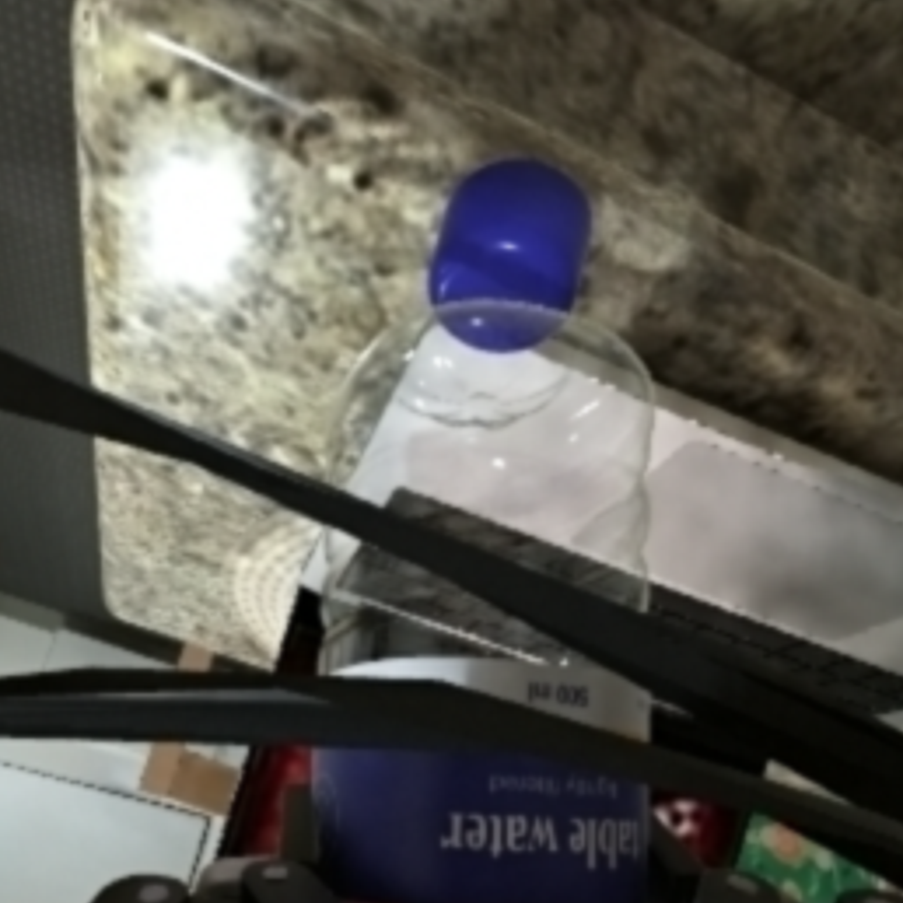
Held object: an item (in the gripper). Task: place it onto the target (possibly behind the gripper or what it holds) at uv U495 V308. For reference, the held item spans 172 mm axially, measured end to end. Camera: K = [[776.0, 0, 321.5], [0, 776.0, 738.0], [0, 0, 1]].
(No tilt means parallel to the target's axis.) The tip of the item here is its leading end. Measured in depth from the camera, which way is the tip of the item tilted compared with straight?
Toward the camera
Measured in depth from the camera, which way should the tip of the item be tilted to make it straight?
Away from the camera
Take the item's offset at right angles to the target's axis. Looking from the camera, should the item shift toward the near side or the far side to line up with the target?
Near side
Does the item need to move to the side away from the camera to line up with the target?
No
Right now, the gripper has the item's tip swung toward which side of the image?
Left
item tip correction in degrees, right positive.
12
